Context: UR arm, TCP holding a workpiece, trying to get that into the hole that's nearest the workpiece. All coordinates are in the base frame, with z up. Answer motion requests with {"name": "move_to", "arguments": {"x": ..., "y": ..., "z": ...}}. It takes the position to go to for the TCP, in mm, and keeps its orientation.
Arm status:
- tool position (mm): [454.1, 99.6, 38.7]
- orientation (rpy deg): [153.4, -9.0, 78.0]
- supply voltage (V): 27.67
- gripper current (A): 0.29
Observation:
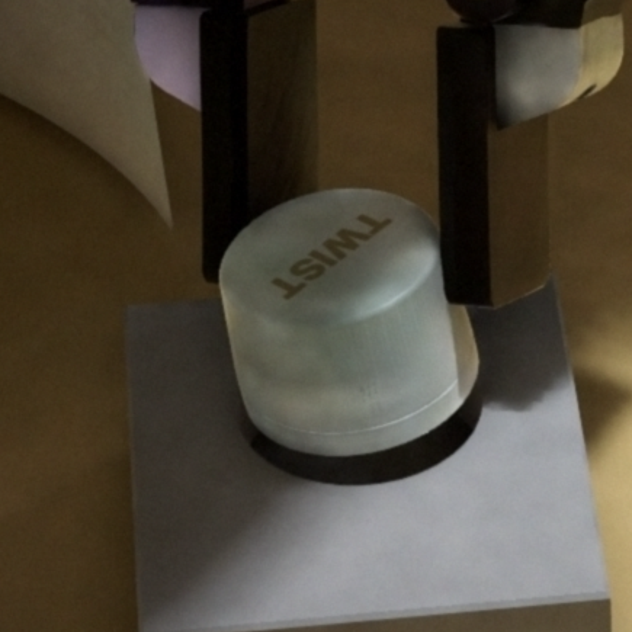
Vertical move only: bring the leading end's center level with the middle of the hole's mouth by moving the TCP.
{"name": "move_to", "arguments": {"x": 454.1, "y": 99.6, "z": 34.7}}

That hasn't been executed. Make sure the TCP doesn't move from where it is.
{"name": "move_to", "arguments": {"x": 454.1, "y": 99.6, "z": 38.7}}
